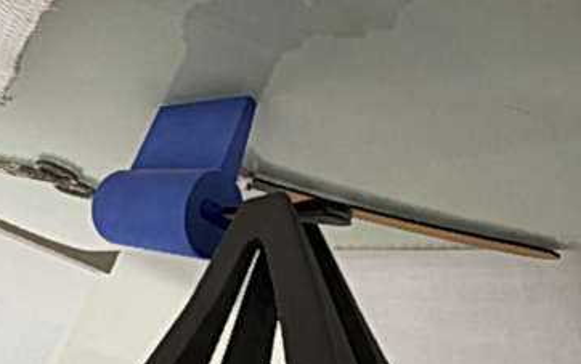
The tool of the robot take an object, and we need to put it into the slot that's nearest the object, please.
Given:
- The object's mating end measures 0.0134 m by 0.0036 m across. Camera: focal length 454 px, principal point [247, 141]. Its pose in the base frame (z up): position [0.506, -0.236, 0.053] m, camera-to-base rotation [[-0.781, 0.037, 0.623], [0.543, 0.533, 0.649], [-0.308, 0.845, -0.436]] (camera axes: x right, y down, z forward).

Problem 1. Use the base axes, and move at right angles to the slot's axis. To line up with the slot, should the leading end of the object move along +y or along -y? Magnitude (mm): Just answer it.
-y, 4 mm
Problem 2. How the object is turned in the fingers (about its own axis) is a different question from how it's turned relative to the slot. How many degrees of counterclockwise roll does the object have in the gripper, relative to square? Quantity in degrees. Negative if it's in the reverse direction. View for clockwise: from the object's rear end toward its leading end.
+8.3
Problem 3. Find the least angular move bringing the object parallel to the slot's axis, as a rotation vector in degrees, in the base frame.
[0, 5, -1]
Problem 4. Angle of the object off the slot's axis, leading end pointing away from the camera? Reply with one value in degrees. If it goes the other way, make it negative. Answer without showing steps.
-0.4
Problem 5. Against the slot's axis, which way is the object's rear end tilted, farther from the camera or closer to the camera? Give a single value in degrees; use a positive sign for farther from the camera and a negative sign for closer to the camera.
+0.4
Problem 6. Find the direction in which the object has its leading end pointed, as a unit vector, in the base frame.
[1.00, 0.02, 0.08]
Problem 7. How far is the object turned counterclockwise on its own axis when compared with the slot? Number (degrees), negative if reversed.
+7.2
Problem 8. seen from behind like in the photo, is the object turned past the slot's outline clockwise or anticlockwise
anticlockwise
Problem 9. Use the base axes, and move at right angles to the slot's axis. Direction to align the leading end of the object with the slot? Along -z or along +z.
+z
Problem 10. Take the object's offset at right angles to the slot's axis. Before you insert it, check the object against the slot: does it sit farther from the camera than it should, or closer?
Farther
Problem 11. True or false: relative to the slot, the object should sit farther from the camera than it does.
False
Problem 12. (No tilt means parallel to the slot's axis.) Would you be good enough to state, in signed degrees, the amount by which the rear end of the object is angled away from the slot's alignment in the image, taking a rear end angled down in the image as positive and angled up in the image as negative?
-4.8°
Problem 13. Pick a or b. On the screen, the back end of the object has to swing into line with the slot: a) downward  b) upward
a
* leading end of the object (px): [231, 215]
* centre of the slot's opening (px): [216, 214]
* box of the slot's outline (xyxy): [199, 197, 232, 231]
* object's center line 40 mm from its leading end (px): [345, 212]
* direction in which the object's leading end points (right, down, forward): [-0.79, 0.12, 0.60]
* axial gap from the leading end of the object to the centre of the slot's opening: 2 mm
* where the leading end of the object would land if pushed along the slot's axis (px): [226, 214]
